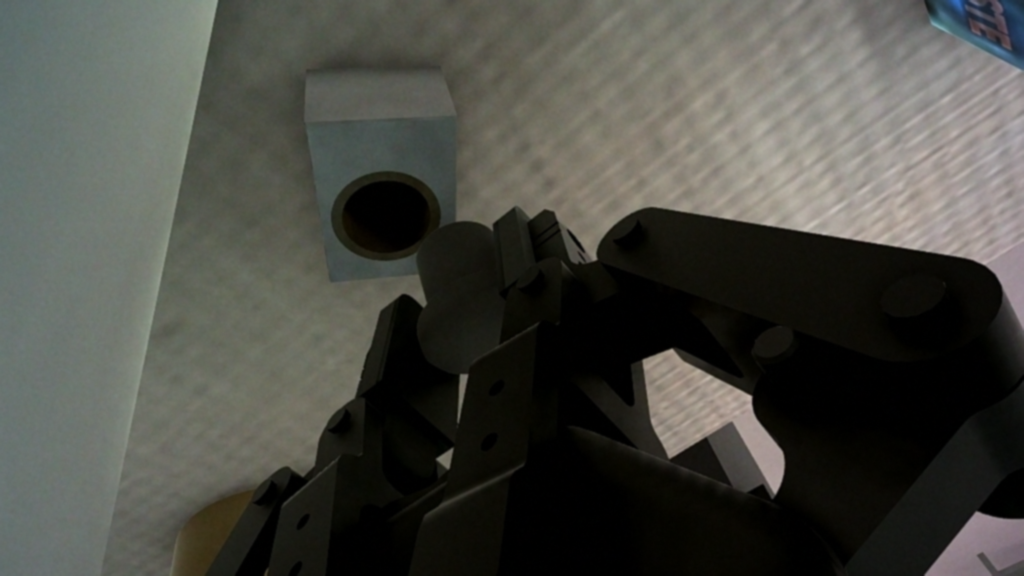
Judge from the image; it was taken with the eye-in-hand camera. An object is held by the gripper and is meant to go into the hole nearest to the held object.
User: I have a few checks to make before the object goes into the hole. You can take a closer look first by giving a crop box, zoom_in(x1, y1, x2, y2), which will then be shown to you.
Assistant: zoom_in(230, 120, 560, 450)
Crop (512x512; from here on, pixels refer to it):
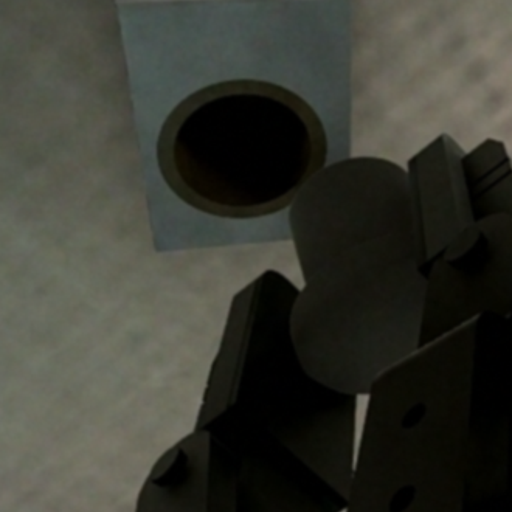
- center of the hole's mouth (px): [243, 152]
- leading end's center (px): [351, 203]
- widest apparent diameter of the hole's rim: 138 px
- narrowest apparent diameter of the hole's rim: 112 px
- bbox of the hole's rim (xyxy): [173, 93, 311, 206]
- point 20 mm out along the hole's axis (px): [253, 226]
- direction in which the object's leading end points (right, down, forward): [-0.31, -0.71, 0.63]
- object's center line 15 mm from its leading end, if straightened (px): [366, 263]
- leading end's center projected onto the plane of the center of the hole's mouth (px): [337, 147]
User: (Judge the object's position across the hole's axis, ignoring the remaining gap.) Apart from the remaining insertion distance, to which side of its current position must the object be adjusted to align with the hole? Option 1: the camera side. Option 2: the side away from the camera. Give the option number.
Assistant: 1
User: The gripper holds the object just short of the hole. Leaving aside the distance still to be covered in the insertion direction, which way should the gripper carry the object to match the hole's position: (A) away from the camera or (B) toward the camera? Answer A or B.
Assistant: B
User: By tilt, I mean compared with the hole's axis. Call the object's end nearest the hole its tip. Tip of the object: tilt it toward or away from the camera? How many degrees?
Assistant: Away, 7°
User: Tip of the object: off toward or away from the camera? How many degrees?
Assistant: Toward, 7°
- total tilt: 9°
